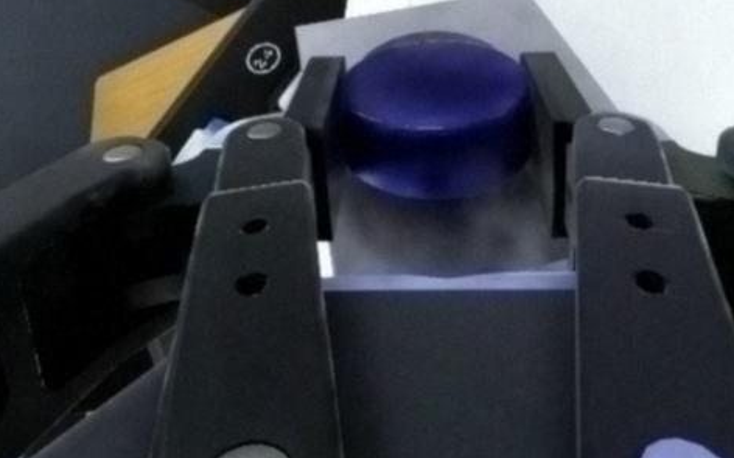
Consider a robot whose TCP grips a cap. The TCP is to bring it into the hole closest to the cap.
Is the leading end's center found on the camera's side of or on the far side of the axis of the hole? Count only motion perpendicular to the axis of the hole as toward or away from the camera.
Camera's side
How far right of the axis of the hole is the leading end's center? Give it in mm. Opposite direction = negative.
0.3
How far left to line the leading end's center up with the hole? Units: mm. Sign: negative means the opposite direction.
0.3
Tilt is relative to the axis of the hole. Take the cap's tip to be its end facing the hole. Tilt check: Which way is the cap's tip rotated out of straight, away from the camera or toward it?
The tip is rotated 12° toward the camera.
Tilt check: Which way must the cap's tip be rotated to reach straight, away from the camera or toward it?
The tip must be rotated 12° away from the camera.
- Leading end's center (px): [435, 141]
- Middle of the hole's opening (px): [433, 77]
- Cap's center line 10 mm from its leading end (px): [434, 102]
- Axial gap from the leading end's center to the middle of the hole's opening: 6.1 mm
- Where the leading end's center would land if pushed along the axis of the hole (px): [436, 160]
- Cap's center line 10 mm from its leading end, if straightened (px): [435, 108]
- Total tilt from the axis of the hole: 12 degrees
